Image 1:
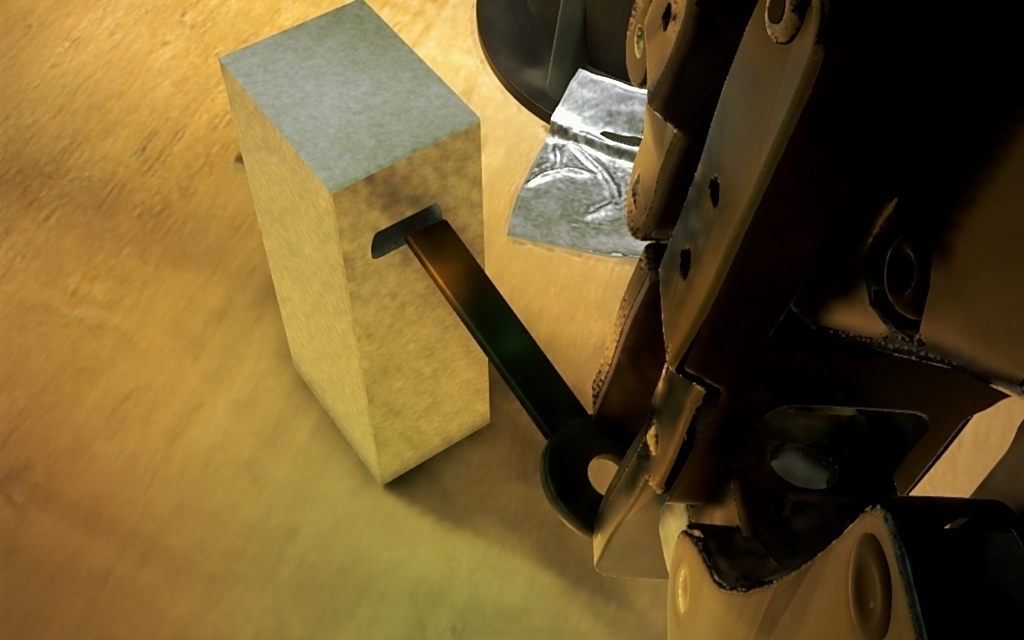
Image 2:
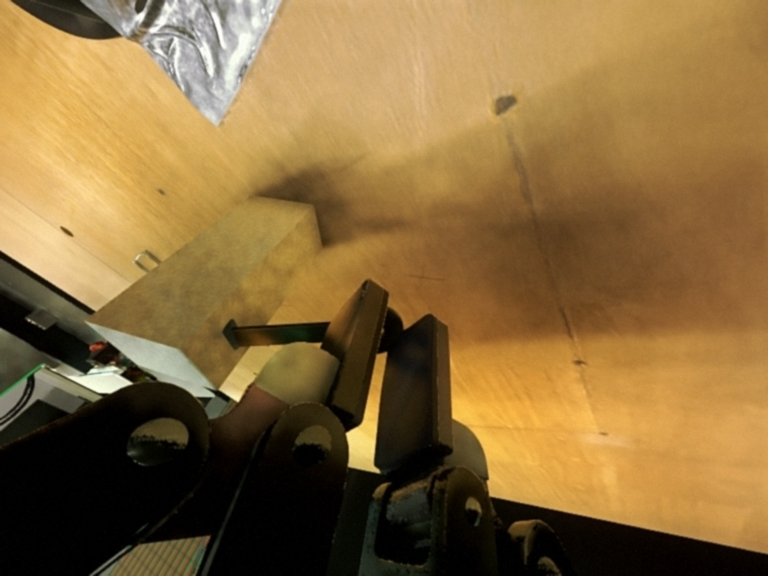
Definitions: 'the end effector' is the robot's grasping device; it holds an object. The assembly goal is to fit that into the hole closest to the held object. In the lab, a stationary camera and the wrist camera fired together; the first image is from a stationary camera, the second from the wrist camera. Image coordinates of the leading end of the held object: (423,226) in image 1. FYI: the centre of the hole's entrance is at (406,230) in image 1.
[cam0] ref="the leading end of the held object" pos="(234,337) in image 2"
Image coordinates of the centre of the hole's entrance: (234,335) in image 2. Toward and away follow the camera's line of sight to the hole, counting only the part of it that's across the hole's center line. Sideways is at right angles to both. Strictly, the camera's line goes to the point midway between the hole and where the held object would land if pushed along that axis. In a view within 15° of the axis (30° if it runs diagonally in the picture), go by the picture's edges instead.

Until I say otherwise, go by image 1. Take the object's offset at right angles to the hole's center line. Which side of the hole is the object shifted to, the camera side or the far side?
The camera side, 0.8 mm.

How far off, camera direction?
0.8 mm too close to the camera.

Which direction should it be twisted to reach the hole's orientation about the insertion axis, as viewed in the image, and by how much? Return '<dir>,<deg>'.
counterclockwise,13.4

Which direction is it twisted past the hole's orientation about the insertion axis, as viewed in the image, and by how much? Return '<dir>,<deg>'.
clockwise,13.4

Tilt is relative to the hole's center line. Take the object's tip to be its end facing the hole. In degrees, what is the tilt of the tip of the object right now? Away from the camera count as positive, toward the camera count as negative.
-17.5°

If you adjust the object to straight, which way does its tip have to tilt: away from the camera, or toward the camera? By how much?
Away from the camera, 17.5 degrees

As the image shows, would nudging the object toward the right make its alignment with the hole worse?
Yes

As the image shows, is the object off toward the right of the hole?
Yes
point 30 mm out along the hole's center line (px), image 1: (523,366)
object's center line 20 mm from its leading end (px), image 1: (503,333)
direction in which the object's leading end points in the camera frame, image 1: [-0.58, -0.78, 0.22]
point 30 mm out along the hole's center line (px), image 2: (315,357)
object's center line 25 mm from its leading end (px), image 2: (310,333)
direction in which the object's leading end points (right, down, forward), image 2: [-1.00, 0.05, 0.02]
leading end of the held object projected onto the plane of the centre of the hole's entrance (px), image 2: (228,336)
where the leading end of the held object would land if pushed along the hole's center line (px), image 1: (416,218)

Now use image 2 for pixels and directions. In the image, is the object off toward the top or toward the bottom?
Bottom

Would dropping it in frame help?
No

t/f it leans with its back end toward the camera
false

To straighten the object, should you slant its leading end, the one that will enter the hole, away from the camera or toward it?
away
